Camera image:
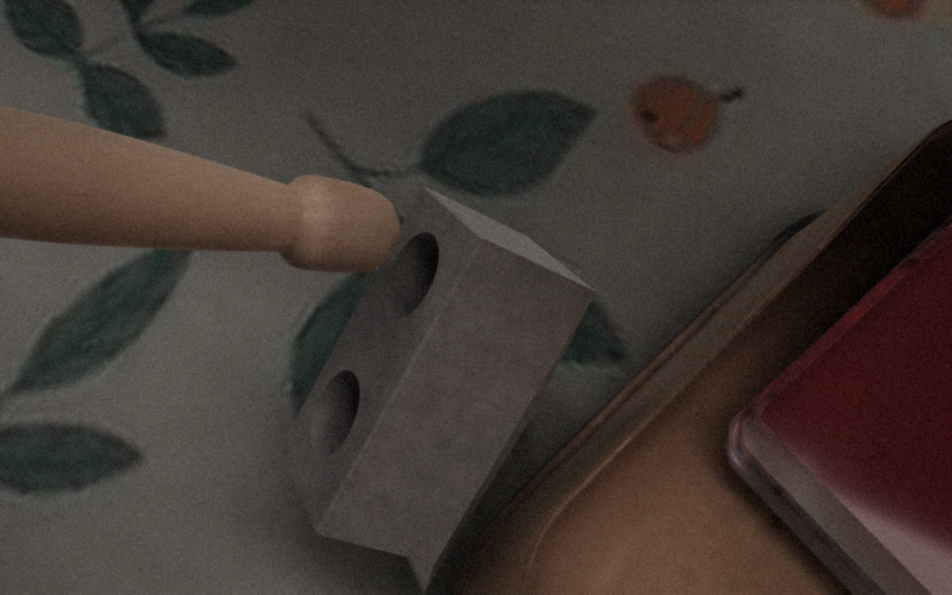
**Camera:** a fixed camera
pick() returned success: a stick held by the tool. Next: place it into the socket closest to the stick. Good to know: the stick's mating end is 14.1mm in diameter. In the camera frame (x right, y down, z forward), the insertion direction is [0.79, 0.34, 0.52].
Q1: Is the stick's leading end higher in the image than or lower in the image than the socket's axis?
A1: higher
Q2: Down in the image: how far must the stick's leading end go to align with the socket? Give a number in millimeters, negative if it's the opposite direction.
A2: +4.7
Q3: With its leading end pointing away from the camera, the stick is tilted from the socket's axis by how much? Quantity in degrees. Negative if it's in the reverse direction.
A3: +12
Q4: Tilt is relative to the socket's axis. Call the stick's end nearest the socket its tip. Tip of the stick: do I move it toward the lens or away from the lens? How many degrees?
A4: Toward the lens, 12°
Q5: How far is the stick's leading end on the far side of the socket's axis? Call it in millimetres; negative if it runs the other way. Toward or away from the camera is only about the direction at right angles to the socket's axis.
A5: -0.4
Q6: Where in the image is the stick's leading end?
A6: [394, 235]
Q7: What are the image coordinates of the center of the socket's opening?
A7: [410, 275]
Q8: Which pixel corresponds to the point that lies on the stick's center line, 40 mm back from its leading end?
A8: [150, 195]
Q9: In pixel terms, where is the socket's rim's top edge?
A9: [429, 232]
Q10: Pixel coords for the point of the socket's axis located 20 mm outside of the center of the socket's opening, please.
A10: [301, 228]
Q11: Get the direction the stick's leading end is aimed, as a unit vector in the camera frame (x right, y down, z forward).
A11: [0.74, 0.09, 0.66]
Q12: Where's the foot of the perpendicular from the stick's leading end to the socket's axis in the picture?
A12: [381, 262]
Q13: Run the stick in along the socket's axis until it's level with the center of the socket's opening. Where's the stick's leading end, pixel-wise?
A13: [423, 248]
